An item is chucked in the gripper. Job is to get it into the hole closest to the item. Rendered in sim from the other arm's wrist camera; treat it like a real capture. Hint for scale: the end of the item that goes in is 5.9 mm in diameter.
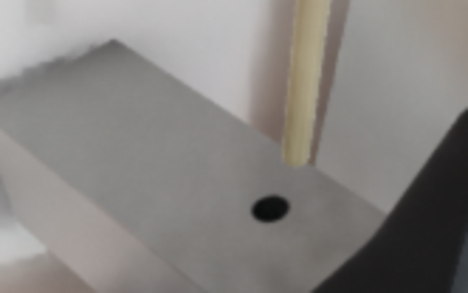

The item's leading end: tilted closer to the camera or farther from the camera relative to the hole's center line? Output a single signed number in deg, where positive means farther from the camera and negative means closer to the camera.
4
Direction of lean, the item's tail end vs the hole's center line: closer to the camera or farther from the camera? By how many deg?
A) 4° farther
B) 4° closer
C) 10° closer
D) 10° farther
B
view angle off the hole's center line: 46°
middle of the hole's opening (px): [270, 208]
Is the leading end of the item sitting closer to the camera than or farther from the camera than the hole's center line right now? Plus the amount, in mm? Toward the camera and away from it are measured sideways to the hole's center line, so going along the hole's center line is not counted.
farther, 0.9 mm
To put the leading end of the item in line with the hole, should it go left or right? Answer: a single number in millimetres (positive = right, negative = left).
-6.6
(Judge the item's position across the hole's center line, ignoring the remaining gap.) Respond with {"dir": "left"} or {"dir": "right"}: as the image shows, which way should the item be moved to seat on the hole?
{"dir": "left"}
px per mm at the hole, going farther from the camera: 3.3
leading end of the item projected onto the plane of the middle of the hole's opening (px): [300, 200]
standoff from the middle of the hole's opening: 11.6 mm
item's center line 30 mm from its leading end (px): [307, 50]
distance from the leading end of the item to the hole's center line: 6.6 mm
